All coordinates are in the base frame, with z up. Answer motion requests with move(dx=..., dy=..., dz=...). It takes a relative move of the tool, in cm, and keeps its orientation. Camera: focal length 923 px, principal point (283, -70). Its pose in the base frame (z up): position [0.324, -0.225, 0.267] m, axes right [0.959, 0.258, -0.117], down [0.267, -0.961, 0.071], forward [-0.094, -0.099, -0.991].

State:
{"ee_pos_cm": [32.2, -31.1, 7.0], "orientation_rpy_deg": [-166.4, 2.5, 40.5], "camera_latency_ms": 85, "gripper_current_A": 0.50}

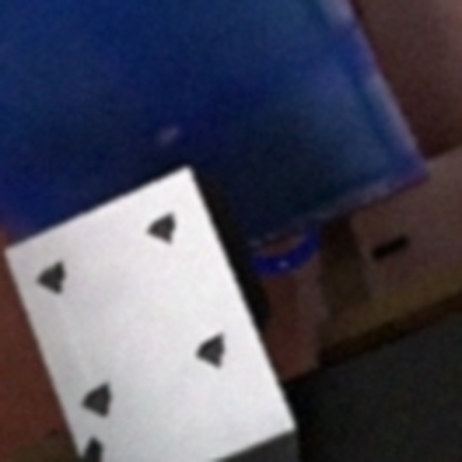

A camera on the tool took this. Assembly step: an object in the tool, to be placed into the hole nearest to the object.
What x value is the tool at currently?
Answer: 32.2
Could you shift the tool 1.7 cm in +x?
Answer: move(dx=1.7, dy=0.0, dz=0.0)
